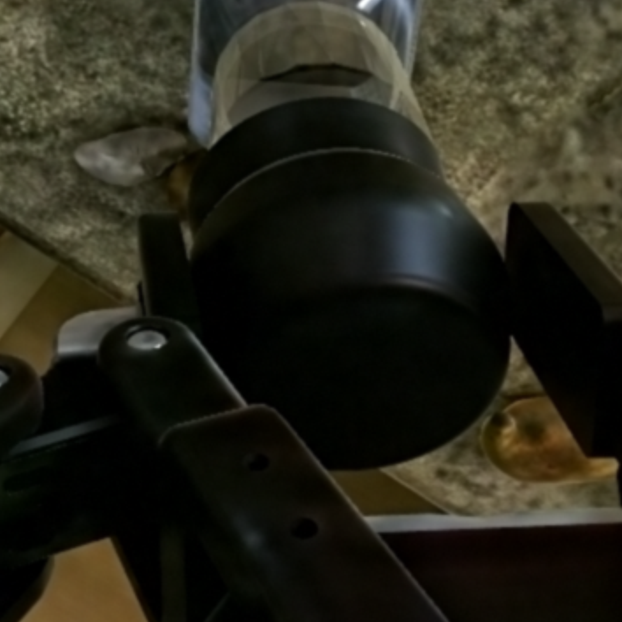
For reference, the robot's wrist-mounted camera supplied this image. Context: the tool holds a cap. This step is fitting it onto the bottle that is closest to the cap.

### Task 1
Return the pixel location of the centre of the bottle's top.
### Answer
(320, 170)
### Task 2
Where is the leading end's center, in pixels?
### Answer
(314, 200)
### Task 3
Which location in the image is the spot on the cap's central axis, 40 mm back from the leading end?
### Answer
(360, 375)
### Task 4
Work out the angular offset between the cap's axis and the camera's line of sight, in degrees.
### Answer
42°
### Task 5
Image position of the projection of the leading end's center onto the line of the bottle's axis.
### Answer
(325, 199)
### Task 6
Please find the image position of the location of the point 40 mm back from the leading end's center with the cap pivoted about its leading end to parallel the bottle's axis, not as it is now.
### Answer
(334, 333)
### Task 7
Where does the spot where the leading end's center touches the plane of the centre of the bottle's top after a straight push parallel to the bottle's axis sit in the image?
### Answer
(310, 172)
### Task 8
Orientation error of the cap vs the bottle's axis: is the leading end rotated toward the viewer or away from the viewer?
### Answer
Toward
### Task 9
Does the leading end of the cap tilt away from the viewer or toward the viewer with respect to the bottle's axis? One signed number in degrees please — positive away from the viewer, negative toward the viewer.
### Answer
-13
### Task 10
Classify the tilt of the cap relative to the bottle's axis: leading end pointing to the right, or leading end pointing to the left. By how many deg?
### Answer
Left, 4°
